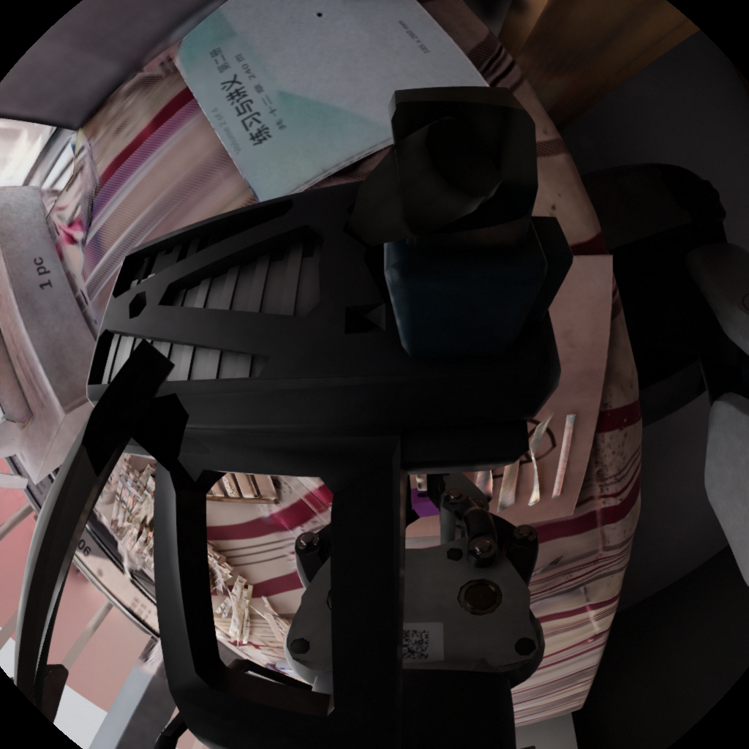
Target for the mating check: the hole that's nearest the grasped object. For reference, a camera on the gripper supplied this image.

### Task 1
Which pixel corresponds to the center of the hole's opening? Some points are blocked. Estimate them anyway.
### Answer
(425, 494)
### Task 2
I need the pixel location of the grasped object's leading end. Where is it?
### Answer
(424, 489)
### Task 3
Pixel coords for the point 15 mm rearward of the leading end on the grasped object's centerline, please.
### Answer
(423, 477)
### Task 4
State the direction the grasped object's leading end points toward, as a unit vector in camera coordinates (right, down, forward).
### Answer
[0.15, 0.75, 0.64]
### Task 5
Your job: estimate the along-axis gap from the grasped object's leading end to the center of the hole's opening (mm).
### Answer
2.4 mm
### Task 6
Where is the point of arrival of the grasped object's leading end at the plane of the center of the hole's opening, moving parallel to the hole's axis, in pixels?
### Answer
(424, 491)
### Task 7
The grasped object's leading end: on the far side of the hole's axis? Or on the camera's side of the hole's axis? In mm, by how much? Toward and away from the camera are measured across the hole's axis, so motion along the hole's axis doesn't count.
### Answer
Far side, 2.7 mm
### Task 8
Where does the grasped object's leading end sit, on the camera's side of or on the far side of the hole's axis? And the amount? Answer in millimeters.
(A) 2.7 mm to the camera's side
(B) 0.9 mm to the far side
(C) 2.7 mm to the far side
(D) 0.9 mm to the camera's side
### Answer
C
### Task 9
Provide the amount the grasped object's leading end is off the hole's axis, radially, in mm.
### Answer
2.7 mm
